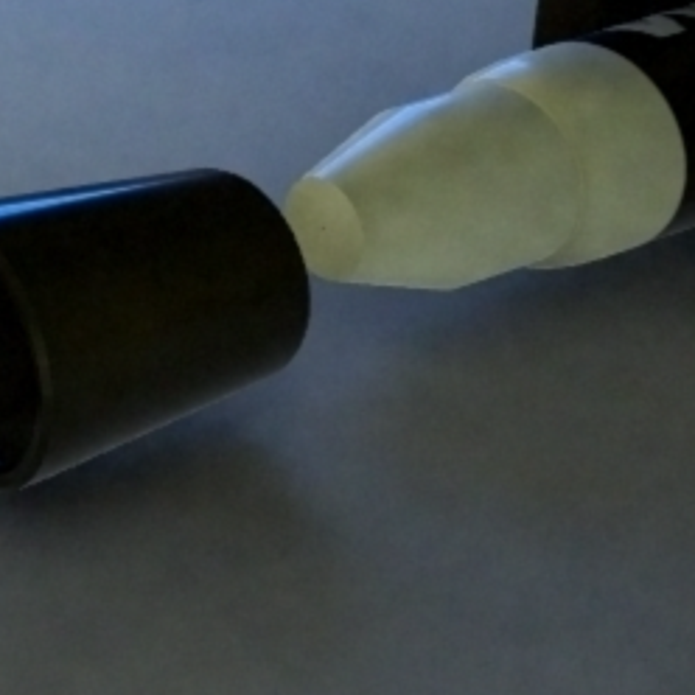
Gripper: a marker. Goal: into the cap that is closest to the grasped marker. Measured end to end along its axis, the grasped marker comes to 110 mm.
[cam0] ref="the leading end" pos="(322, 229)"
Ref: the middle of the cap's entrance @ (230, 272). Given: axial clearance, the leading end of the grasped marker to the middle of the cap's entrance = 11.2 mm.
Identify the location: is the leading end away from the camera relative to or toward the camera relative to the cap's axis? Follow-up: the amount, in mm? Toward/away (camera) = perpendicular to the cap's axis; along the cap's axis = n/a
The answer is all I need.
Away, 2.0 mm
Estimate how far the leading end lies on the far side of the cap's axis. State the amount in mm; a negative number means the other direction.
2.0
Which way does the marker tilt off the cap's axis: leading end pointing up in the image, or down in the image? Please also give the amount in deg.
Down, 1°
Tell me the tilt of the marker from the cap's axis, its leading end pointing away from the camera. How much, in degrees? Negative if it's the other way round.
1
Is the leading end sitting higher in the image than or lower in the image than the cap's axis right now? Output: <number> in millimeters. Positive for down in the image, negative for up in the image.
-1.2
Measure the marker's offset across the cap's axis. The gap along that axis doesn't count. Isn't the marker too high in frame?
Yes
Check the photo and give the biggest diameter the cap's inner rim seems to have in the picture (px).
210 px
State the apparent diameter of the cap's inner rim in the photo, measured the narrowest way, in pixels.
132 px
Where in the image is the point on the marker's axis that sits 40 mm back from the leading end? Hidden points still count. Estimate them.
(684, 116)
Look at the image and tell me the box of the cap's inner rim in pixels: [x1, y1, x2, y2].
[161, 171, 306, 373]
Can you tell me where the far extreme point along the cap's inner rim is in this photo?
(168, 289)
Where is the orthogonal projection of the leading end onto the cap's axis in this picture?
(346, 239)
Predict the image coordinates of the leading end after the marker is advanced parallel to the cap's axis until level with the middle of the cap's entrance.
(207, 261)
